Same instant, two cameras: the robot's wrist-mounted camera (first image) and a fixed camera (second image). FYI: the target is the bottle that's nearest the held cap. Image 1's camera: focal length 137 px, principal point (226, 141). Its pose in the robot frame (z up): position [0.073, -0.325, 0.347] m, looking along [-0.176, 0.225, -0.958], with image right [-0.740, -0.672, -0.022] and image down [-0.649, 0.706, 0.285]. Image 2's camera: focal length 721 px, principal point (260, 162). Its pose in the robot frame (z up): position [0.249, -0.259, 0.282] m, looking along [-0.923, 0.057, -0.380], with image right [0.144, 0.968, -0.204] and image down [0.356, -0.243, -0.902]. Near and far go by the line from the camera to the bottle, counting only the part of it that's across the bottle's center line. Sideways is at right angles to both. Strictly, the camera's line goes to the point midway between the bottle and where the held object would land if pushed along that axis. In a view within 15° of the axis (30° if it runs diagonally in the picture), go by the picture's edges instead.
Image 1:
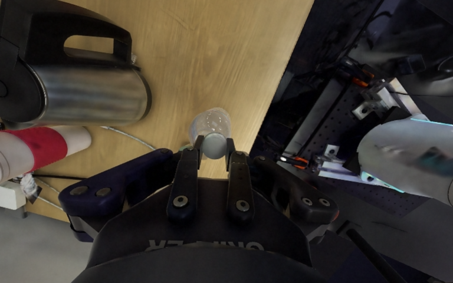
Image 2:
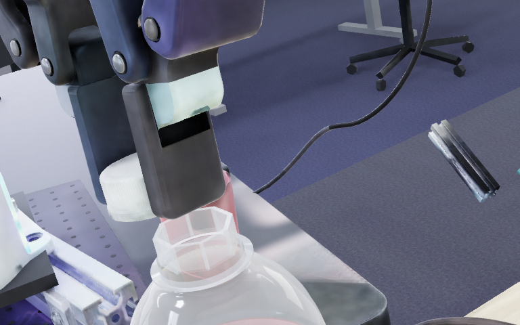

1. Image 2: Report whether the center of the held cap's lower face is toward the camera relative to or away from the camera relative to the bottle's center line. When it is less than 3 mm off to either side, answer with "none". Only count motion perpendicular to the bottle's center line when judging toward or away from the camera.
Away
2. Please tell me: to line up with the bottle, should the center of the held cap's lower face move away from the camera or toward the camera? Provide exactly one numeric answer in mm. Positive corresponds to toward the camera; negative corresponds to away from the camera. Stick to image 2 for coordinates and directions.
10.8
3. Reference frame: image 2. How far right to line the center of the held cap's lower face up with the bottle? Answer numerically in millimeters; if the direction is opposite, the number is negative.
7.7
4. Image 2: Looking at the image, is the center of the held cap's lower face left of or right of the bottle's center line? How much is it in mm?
7.7 mm left
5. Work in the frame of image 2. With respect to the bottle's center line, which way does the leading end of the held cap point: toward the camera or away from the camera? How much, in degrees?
5 deg toward
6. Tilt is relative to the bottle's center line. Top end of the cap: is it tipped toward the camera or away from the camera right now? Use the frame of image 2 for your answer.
away
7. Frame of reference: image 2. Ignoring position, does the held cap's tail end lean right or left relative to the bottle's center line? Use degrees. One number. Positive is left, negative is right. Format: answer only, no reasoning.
2
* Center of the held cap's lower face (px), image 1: (215, 144)
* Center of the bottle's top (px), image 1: (204, 142)
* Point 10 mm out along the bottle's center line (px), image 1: (202, 144)
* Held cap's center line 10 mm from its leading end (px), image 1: (214, 147)
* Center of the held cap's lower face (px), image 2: (157, 199)
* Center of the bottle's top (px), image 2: (192, 226)
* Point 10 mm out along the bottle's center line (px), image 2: (184, 195)
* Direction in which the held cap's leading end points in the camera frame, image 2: [0.26, 0.92, 0.30]
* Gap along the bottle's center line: 6.3 mm
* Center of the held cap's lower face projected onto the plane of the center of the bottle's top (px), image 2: (162, 218)
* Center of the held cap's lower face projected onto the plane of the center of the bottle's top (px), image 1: (215, 142)
